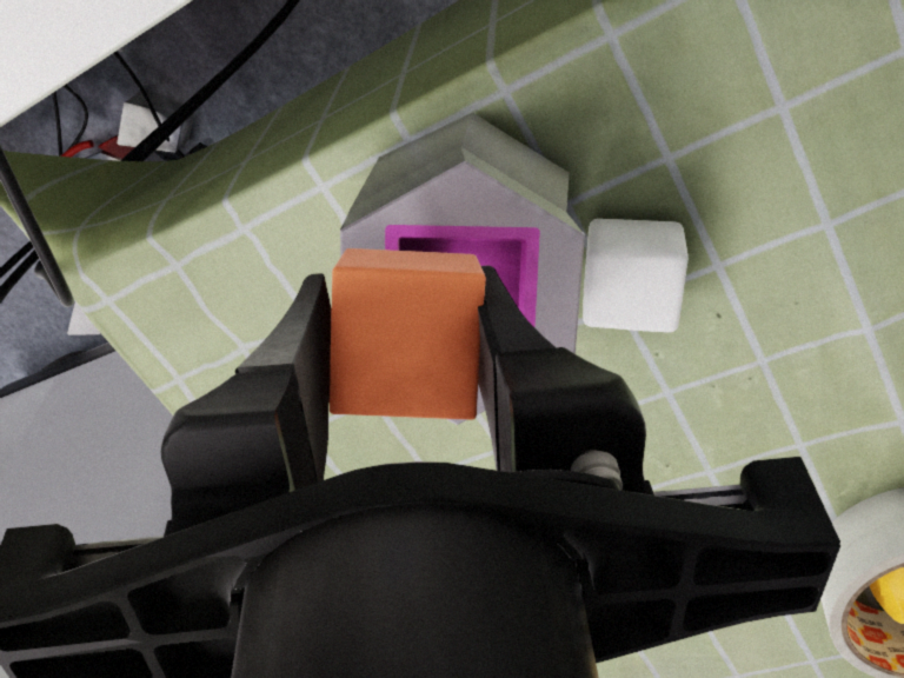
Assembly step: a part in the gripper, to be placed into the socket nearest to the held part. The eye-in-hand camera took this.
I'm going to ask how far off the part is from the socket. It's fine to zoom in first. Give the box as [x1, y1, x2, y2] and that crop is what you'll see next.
[140, 100, 560, 520]
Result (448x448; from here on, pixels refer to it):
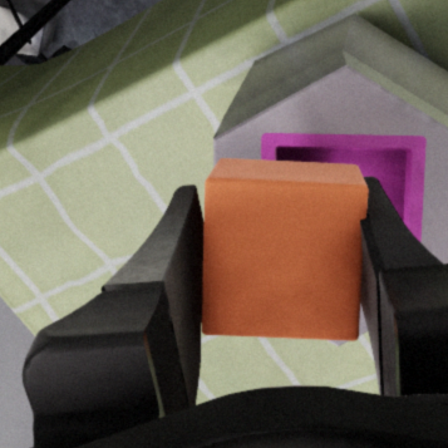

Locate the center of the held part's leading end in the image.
x=286, y=229

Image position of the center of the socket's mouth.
x=342, y=213

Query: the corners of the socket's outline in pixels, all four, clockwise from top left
x=274, y=146, x=413, y=148, x=406, y=278, x=274, y=276

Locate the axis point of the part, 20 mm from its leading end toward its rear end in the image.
x=285, y=246

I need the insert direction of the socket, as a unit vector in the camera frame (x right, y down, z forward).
[-0.03, -0.33, 0.94]

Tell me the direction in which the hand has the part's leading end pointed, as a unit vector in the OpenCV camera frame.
[-0.04, -0.23, 0.97]

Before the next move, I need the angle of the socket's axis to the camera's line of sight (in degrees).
16.8

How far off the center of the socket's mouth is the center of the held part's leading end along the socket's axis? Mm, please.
19.4 mm

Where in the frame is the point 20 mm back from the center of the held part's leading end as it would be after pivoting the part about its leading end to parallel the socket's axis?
x=284, y=254

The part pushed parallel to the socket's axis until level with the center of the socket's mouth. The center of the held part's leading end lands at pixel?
x=288, y=207

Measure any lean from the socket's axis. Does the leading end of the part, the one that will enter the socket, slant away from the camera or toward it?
away

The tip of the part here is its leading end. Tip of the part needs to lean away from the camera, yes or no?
No

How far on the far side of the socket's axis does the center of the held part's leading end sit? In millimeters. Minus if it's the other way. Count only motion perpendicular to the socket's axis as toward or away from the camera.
-2.1

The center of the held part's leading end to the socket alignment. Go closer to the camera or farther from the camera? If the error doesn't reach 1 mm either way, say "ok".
Farther

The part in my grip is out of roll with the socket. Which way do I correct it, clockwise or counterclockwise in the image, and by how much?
Counterclockwise, by 1.8°.
